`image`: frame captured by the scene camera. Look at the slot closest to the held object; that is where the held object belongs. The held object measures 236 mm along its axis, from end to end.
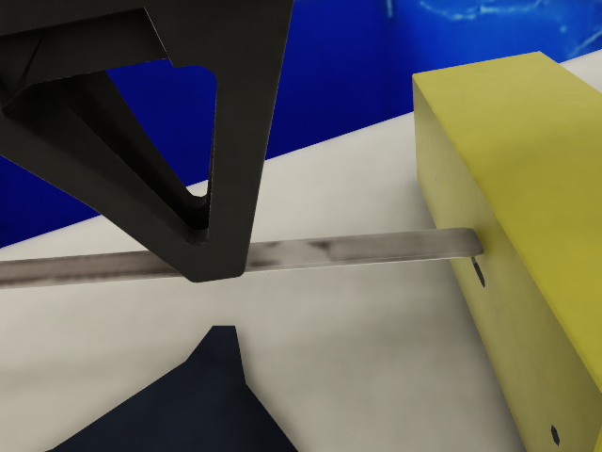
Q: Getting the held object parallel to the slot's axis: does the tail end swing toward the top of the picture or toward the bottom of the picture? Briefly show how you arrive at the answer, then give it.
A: Leading end at [477, 240]
50 mm back along its center line: [289, 254]
If it were straight, that would be at [292, 267]
The difference has a component of 12.7 px toward the top of the picture
At about 3.68 px/mm, that's 12.7 / 3.68 = 3.5 mm
Its tail end leans asin(3.5 / 50) = 4° that way, so its leading end points toward the bottom of the picture
Answer: Down
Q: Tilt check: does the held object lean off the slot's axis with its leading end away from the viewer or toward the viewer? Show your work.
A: If it were straight, the held object would be seen about 76° from end-on
It's seen about 72° from end-on
Its tail end leans 76 - 72 = 4° toward the viewer, so its leading end points away from the viewer
Answer: Away
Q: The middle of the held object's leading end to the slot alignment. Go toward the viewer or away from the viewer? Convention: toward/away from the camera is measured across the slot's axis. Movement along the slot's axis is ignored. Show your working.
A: Leading end at [477, 240], slot at [477, 269]
Gap along the axis ≈ 0.3 mm
Pushed straight in, it lands at [479, 240]
Its miss has a component of 6.5 px toward the viewer
Scale that way ≈ 0.93 px/mm
Offset = 6.5 / 0.93 = 7.0 mm
Answer: Away
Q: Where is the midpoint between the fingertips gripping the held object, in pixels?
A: [216, 262]
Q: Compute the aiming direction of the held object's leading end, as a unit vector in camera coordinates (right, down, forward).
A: [1.00, -0.07, -0.04]
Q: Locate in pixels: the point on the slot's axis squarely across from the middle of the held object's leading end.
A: [476, 269]
